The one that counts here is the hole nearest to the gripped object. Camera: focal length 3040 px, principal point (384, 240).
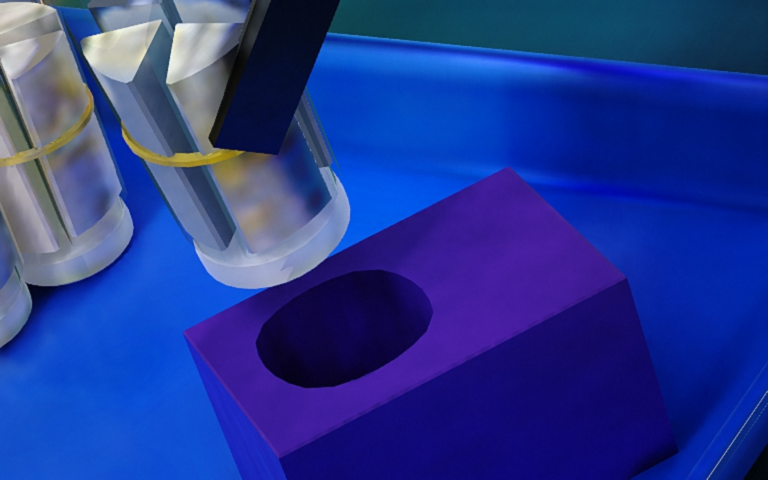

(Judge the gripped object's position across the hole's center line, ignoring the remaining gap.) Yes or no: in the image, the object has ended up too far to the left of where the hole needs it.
Yes

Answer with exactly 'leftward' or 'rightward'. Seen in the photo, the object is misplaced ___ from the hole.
leftward

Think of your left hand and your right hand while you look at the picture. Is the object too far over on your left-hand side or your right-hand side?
It's too far over on the left-hand side.

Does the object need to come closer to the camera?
Yes.

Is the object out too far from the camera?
Yes

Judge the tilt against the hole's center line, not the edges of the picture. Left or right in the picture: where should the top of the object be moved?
Right

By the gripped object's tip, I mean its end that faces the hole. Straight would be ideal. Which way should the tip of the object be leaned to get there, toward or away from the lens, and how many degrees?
Toward the lens, 7°

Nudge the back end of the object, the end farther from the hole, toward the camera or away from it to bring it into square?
Away from it

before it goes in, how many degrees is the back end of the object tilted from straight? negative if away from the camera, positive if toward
+7°
